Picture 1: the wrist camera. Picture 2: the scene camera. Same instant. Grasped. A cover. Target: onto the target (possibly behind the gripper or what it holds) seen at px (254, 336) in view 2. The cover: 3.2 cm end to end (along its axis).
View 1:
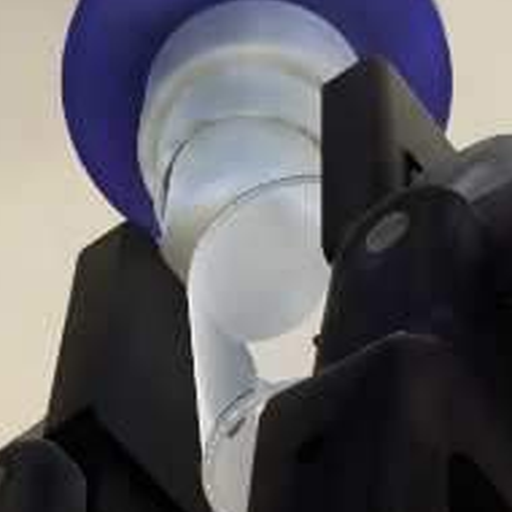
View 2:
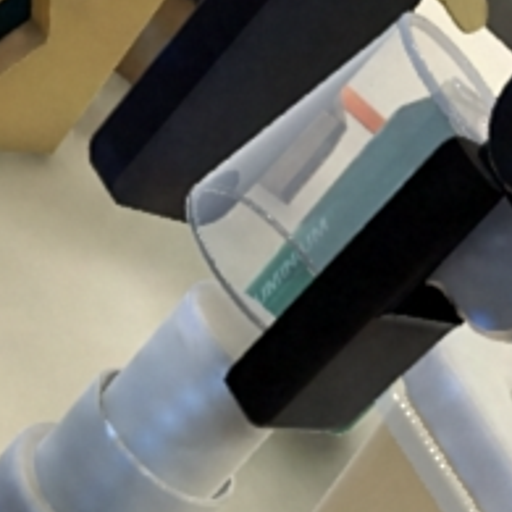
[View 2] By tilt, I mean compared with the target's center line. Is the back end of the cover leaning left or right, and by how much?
Right, 4°

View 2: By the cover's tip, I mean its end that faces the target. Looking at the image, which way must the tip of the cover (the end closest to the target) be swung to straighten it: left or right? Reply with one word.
right

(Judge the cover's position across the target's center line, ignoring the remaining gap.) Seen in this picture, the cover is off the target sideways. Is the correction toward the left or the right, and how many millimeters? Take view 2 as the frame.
Toward the right, 2.9 mm

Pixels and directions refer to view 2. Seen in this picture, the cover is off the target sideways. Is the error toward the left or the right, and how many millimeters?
Toward the left, 2.9 mm

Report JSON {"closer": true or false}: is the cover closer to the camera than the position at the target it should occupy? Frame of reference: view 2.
{"closer": false}

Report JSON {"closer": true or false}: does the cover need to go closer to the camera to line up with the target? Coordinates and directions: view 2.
{"closer": true}
